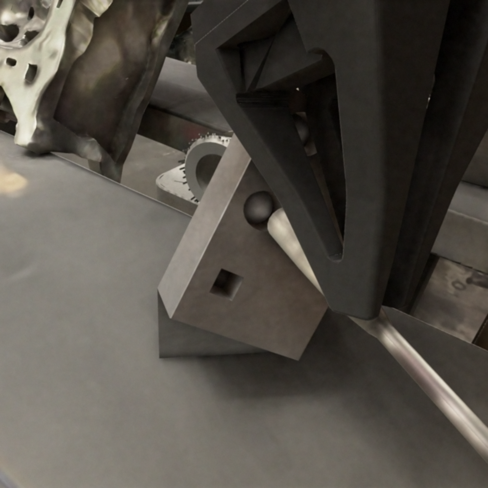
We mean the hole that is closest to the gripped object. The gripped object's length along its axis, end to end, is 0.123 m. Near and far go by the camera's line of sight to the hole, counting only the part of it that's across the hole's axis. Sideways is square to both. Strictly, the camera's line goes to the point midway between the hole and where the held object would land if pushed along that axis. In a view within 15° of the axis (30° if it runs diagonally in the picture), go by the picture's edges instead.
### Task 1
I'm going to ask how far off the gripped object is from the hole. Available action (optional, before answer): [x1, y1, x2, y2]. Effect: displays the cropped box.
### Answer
[220, 150, 330, 260]
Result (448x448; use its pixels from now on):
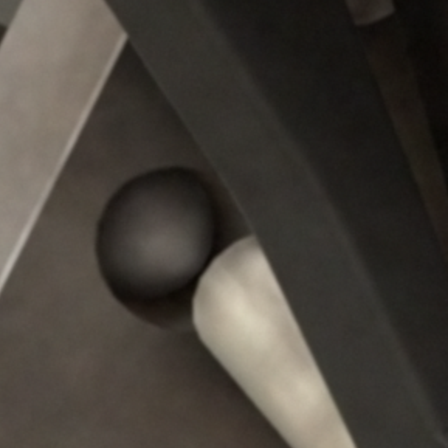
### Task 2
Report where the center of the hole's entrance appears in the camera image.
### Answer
[181, 250]
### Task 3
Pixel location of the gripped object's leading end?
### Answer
[263, 292]
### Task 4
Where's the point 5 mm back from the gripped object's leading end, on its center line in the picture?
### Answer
[296, 328]
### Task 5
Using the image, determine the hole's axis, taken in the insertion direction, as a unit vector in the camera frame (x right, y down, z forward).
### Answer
[-0.33, -0.29, 0.90]
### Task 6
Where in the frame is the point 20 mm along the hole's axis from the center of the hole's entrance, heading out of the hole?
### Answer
[286, 312]
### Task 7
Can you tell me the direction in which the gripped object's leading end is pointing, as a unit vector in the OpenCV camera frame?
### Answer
[-0.45, -0.60, 0.66]
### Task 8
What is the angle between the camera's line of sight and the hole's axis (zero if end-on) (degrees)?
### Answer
26°
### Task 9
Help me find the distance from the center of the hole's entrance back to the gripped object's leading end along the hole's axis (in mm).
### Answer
3.6 mm
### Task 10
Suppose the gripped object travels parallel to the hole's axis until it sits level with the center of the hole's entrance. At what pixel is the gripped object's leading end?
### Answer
[245, 282]
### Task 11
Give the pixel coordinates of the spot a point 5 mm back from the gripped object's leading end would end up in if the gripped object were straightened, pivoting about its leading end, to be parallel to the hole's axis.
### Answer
[290, 308]
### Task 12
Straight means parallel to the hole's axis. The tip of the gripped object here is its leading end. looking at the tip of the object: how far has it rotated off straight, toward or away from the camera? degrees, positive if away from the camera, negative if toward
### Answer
-20°
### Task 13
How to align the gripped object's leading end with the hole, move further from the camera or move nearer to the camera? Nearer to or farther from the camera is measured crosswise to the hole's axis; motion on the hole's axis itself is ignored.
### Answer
nearer
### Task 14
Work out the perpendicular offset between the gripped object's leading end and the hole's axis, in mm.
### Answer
6.6 mm
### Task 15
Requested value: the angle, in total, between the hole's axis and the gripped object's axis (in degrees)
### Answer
24°
